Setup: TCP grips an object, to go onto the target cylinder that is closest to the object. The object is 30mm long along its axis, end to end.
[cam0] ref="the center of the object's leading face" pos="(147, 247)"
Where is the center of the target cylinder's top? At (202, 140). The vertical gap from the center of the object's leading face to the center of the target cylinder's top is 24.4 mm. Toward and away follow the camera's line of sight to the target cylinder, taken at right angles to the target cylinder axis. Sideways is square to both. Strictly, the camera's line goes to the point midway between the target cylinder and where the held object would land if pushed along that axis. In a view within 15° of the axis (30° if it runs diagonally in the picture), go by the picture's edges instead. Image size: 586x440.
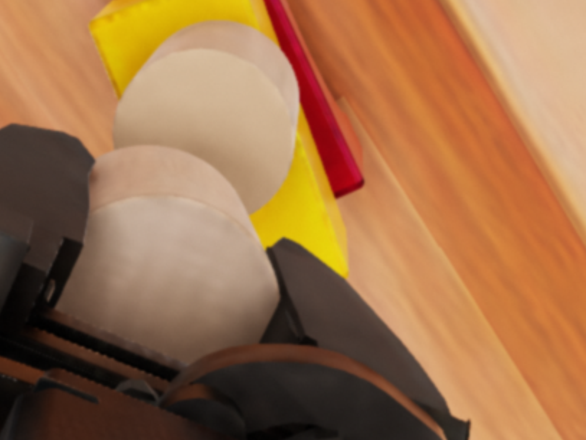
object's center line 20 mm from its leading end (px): (153, 291)
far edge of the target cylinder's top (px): (167, 220)
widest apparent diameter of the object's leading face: 210 px
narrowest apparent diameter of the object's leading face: 201 px
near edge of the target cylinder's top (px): (239, 55)
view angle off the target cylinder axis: 15.0°
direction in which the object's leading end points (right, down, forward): [-0.10, -0.30, 0.95]
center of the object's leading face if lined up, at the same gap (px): (184, 183)
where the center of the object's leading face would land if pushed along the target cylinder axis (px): (169, 197)
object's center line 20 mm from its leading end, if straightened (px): (124, 299)
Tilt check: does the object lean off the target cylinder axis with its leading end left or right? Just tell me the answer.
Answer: left
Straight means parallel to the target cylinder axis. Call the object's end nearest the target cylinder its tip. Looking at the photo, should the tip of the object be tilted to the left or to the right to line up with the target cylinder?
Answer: To the right.
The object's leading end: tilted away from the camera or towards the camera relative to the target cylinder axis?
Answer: away
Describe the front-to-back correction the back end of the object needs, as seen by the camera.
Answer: Leaning away from the camera
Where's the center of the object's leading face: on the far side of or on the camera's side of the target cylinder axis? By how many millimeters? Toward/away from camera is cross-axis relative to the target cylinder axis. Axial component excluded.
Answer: 10.7 mm to the far side
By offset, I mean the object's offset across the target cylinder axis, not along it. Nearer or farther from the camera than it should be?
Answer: farther
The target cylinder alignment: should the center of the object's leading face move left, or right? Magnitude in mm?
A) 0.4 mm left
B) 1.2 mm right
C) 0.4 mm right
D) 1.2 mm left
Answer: B
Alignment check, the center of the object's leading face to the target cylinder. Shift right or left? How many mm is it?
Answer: 1.2 mm right
